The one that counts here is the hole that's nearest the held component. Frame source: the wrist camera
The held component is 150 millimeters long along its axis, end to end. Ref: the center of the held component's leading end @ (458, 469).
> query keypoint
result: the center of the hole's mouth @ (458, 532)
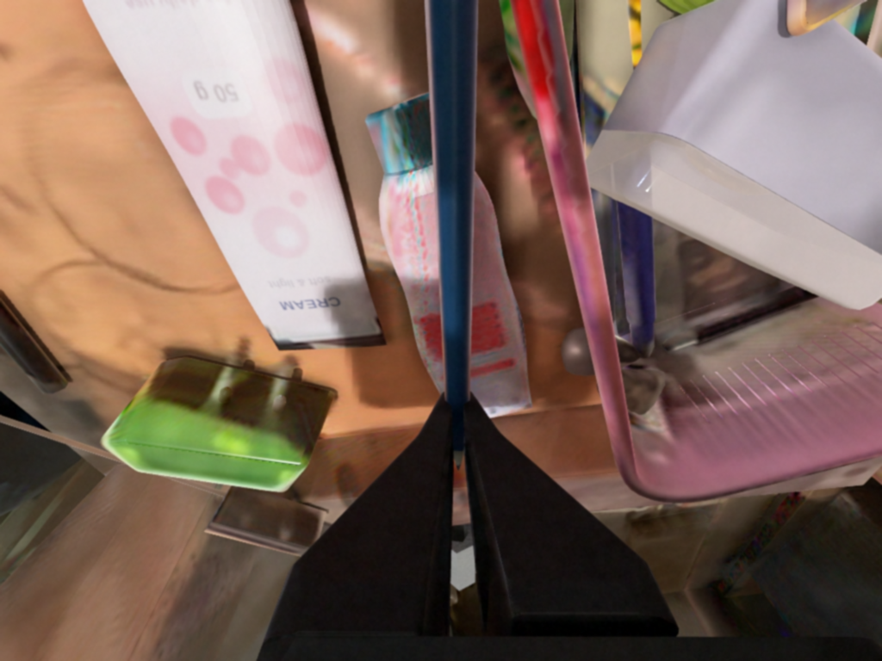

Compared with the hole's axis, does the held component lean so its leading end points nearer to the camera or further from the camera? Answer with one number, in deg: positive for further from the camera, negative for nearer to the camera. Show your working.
If it were straight, the held component would be seen about 33° from end-on
It's seen about 29° from end-on
Its rear end leans 33 - 29 = 4° nearer to the camera, so its leading end points further from the camera
So: 4

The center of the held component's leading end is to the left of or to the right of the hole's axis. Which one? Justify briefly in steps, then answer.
Leading end at (458, 469), hole at (458, 532)
Gap along the axis ≈ 54.3 mm
Pushed straight in, it lands at (461, 535)
Its miss has a component of 3.4 px to the right
Scale that way ≈ 2.02 px/mm
Offset = 3.4 / 2.02 = 1.7 mm
So: Right

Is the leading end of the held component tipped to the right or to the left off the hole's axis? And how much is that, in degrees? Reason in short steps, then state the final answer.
Leading end at (458, 469)
50 mm back along its center line: (457, 383)
If it were straight, that would be at (453, 374)
The difference has a component of 2.9 px to the right
At about 3.22 px/mm, that's 2.9 / 3.22 = 0.9 mm
Its rear end leans asin(0.9 / 50) = 1° that way, so its leading end points to the left
So: 1° left

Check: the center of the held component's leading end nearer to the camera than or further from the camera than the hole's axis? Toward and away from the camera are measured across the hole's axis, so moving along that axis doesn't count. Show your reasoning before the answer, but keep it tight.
Leading end at (458, 469), hole at (458, 532)
Gap along the axis ≈ 54.3 mm
Pushed straight in, it lands at (461, 535)
Its miss has a component of 3.6 px nearer to the camera
Scale that way ≈ 2.17 px/mm
Offset = 3.6 / 2.17 = 1.7 mm
So: Nearer
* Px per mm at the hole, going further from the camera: 2.2
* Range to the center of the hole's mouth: 19.0 cm
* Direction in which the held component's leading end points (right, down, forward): [0.04, 0.79, 0.61]
